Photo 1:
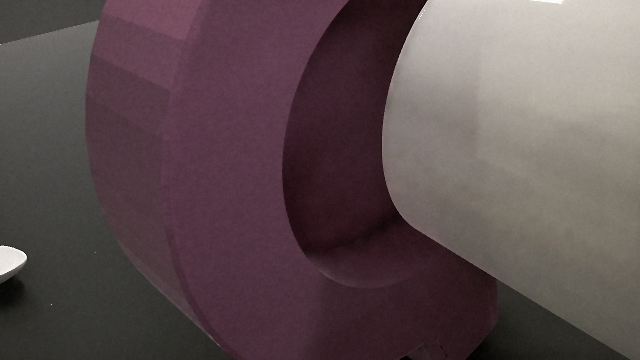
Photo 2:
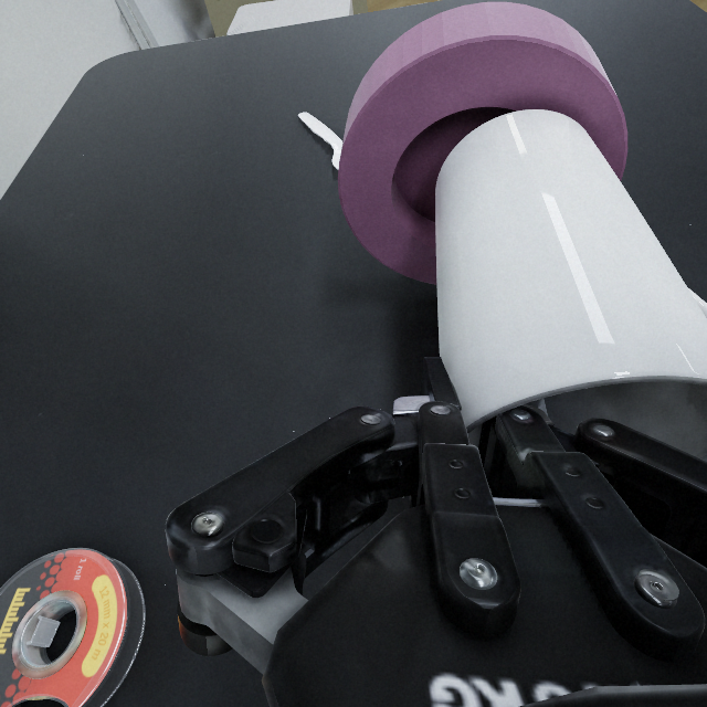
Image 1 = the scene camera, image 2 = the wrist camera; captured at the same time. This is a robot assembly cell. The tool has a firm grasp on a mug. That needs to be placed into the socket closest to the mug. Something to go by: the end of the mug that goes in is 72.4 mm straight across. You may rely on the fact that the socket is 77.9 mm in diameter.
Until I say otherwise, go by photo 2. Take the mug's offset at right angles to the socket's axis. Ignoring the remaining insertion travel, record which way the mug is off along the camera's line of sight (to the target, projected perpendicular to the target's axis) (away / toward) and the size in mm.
Toward, 1.8 mm

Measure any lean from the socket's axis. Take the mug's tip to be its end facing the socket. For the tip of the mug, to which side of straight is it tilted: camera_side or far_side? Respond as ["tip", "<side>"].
["tip", "camera_side"]

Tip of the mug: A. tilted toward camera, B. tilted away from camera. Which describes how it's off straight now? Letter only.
A

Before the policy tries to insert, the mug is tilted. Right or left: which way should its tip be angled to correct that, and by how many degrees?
Right, 3 degrees

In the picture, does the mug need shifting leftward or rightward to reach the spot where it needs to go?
It needs shifting leftward.
